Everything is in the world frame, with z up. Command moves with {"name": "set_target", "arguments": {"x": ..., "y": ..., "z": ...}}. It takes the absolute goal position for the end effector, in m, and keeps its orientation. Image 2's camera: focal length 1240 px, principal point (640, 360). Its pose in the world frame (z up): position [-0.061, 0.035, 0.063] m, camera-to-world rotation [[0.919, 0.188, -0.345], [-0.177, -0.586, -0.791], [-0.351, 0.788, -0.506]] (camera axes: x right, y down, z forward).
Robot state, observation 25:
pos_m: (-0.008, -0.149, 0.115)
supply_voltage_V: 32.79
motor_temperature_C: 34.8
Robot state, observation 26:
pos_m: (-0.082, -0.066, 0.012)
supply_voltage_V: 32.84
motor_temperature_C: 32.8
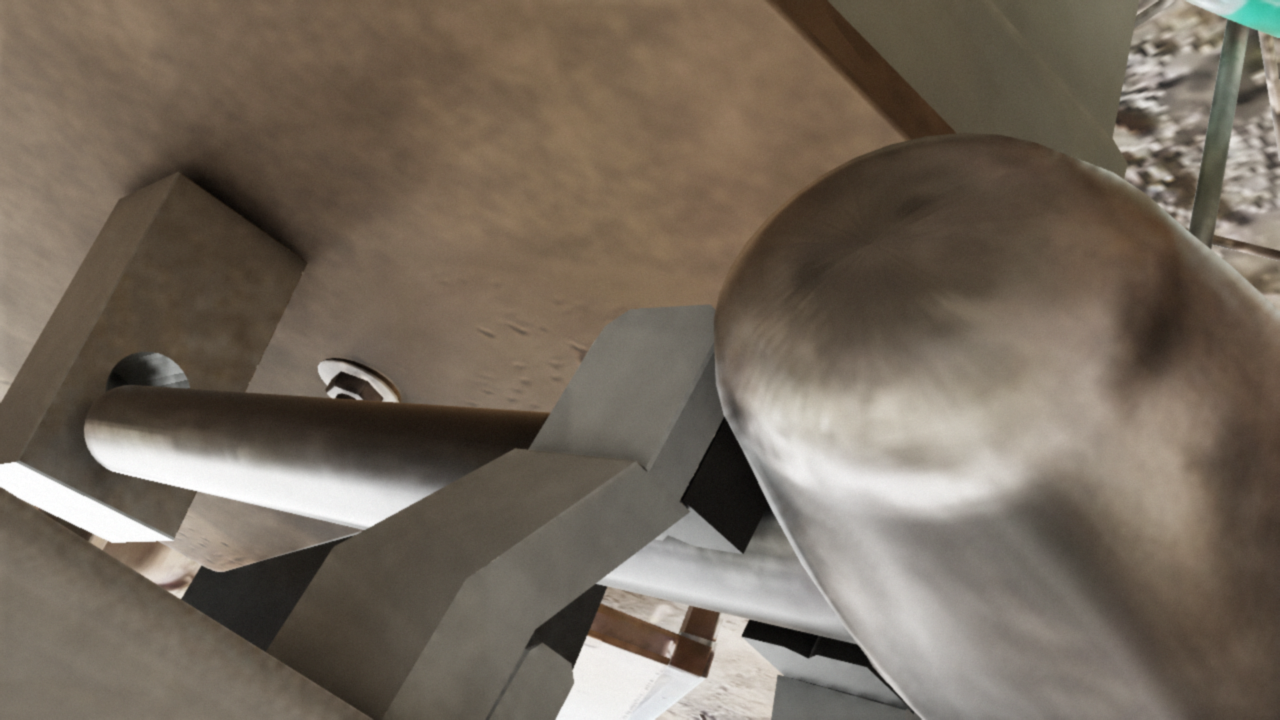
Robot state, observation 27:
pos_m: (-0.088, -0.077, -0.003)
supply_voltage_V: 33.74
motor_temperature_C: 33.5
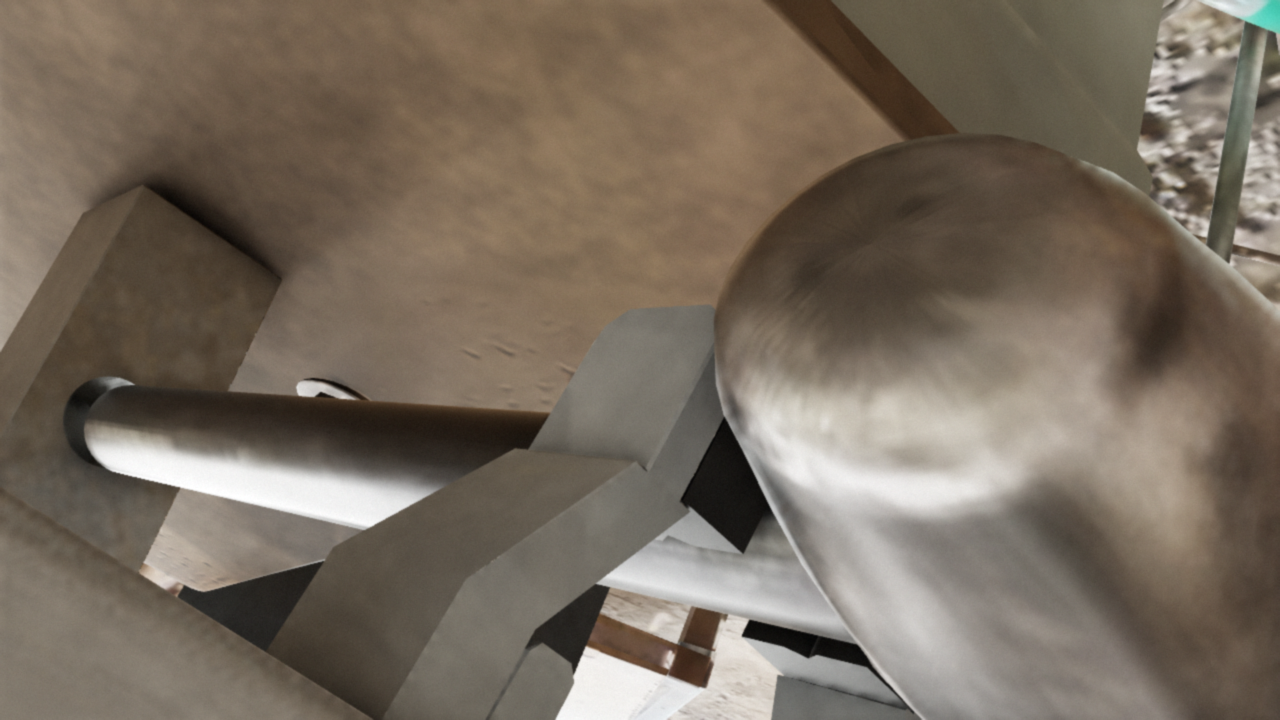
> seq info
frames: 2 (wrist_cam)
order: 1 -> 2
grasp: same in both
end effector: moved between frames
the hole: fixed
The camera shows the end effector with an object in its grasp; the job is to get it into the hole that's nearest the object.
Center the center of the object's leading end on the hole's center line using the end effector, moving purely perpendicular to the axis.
{"name": "set_target", "arguments": {"x": -0.089, "y": -0.075, "z": -0.004}}
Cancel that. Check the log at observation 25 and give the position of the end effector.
(-0.008, -0.149, 0.115)
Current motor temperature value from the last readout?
33.5 C
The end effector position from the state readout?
(-0.088, -0.077, -0.003)
